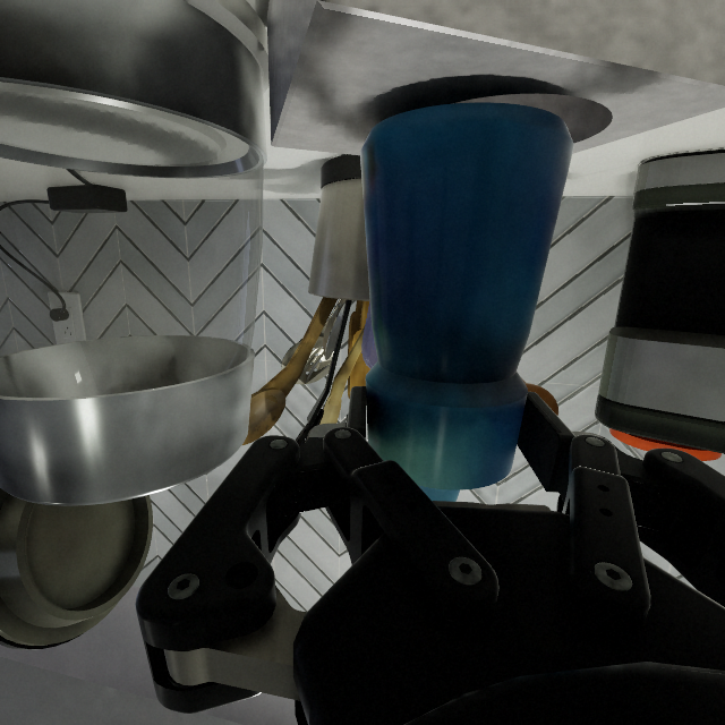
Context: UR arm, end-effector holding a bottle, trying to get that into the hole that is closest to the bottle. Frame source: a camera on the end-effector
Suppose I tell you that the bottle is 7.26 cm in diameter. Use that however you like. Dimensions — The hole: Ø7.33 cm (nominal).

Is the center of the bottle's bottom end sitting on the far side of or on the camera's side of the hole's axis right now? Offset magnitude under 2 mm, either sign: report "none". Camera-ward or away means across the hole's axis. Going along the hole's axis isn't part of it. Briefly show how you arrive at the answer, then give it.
Leading end at (462, 137), hole at (501, 131)
Gap along the axis ≈ 5.7 mm
Pushed straight in, it lands at (463, 120)
Its miss has a component of 14.2 px towards the camera
Scale that way ≈ 0.87 px/mm
Offset = 14.2 / 0.87 = 16.3 mm
Final answer: camera's side
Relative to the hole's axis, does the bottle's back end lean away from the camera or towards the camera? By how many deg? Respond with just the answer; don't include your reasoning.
0°
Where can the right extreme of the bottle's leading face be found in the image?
(567, 132)
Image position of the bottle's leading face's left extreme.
(369, 142)
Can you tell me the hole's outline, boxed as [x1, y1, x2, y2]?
[404, 93, 611, 155]
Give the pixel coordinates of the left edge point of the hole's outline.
(405, 137)
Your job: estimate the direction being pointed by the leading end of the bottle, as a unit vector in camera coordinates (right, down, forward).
[0.02, -0.97, -0.25]
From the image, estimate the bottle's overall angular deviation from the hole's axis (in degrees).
0
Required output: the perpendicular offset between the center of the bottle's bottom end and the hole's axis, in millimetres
21.2
